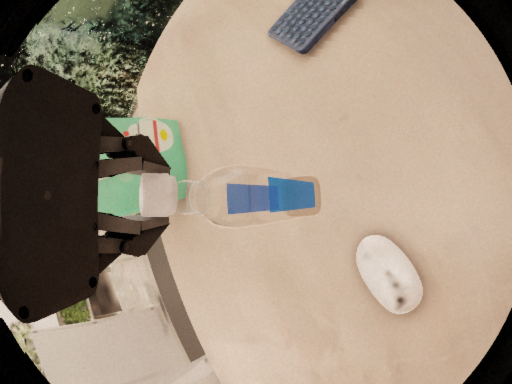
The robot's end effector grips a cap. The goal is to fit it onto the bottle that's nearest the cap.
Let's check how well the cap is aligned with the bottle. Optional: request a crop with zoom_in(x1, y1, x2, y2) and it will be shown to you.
zoom_in(120, 150, 220, 250)
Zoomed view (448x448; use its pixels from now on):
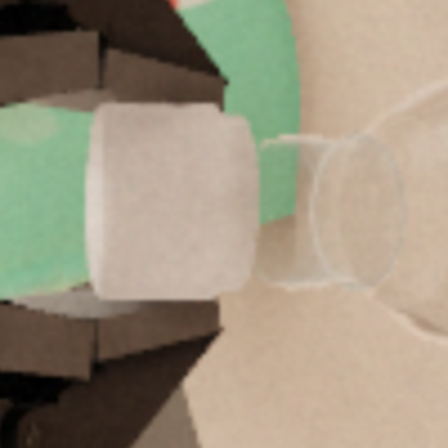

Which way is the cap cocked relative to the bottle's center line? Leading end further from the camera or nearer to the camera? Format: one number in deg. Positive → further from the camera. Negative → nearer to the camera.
-14
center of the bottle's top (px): (280, 211)
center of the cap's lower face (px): (236, 202)
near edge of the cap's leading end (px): (259, 201)
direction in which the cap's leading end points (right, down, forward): [0.81, 0.02, 0.59]
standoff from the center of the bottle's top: 8.8 mm
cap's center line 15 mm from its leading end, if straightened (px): (156, 201)
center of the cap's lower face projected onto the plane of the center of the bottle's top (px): (281, 202)
